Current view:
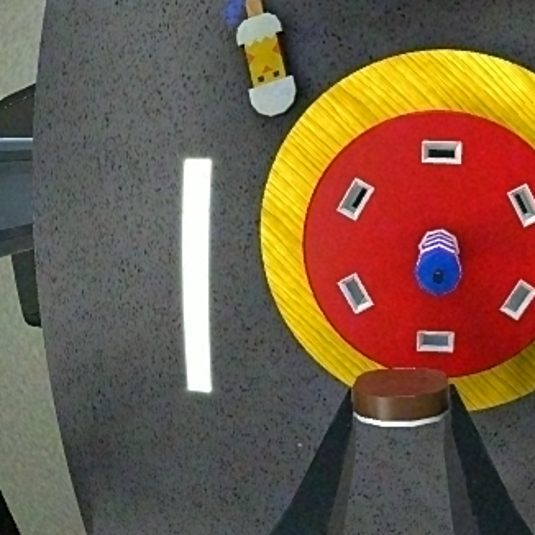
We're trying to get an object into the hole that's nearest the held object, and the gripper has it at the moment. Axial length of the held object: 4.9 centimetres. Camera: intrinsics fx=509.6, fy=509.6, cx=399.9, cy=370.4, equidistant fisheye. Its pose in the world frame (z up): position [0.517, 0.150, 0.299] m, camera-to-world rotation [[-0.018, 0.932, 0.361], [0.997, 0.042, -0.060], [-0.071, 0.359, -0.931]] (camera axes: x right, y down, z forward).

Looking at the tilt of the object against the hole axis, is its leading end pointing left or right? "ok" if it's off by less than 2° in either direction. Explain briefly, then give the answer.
Leading end at [405, 369]
30 mm back along its center line: [401, 392]
If it were straight, that would be at [398, 407]
The difference has a component of 1.5 px right
At about 3.52 px/mm, that's 1.5 / 3.52 = 0.4 mm
Its back end leans asin(0.4 / 30) = 1° that way, so its leading end points left
Answer: ok
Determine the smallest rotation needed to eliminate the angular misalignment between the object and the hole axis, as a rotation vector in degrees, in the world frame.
[1, 9, 0]
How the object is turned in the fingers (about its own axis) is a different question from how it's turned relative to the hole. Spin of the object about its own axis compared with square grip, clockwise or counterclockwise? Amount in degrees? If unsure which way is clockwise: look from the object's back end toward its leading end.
Counterclockwise, 3°
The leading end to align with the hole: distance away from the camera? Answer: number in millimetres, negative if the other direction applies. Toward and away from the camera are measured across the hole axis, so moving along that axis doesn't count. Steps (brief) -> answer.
Leading end at [405, 369], hole at [435, 341]
Gap along the axis ≈ 27.1 mm
Pushed straight in, it lands at [409, 345]
Its miss has a component of 6.1 px away from the camera
Scale that way ≈ 2.44 px/mm
Offset = 6.1 / 2.44 = 2.5 mm
Answer: -2.5
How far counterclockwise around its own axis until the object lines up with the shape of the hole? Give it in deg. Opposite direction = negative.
-3
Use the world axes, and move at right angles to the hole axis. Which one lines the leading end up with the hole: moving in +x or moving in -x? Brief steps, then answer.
Move right ≈ 9.8 mm, along [0.06, 1.00, 0.00]
Move away from the camera ≈ -2.5 mm, along [1.00, -0.06, 0.00]
x: 9.8 × 0.06 + -2.5 × 1.0 = -1.9 mm
Answer: -x
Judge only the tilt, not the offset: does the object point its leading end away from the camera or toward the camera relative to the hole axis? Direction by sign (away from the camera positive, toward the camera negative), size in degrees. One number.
9
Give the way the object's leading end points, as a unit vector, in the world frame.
[0.15, -0.02, -0.99]
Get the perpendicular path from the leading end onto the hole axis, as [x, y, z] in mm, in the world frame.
[-1.9, 10.0, 0.0]
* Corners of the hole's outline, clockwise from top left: [420, 333], [451, 334], [450, 349], [420, 348]
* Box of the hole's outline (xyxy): [420, 333, 451, 349]
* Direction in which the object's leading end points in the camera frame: [0.04, -0.21, 0.98]
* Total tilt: 9°
